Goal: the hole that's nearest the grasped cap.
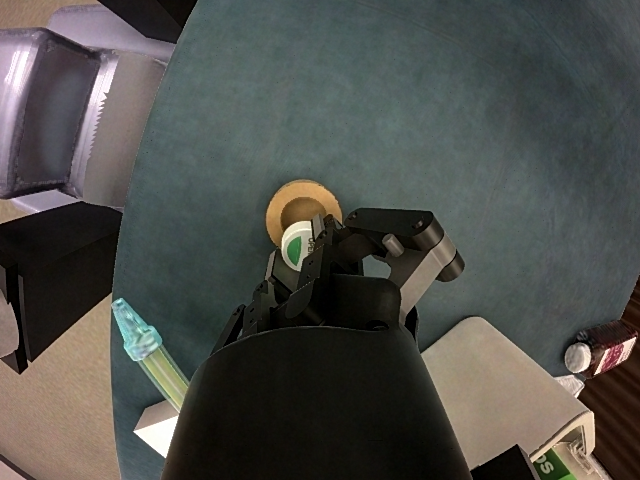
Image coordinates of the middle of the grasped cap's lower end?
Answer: (305, 242)
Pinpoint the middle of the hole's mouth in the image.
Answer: (304, 220)
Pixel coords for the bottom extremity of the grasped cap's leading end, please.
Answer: (305, 263)
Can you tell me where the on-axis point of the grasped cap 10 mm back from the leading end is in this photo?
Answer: (305, 248)
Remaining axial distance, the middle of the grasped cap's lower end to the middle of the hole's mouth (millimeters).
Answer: Unclear from nearly end-on: roughly 0 to 17 mm. A side view would help.
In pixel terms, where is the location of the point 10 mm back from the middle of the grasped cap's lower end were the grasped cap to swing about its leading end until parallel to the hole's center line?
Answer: (305, 246)
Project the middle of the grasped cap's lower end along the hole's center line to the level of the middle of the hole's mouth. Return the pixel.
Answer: (304, 241)
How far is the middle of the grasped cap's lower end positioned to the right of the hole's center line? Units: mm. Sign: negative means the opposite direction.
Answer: 0
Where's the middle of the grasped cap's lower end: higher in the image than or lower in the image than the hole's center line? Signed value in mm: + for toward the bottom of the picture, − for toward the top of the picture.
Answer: 14
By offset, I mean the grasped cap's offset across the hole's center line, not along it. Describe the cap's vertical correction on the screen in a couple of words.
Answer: Move it up
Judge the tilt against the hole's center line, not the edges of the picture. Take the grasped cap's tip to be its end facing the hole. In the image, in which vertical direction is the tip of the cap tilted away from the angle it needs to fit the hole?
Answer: Up
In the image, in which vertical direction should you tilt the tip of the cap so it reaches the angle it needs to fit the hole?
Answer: Down
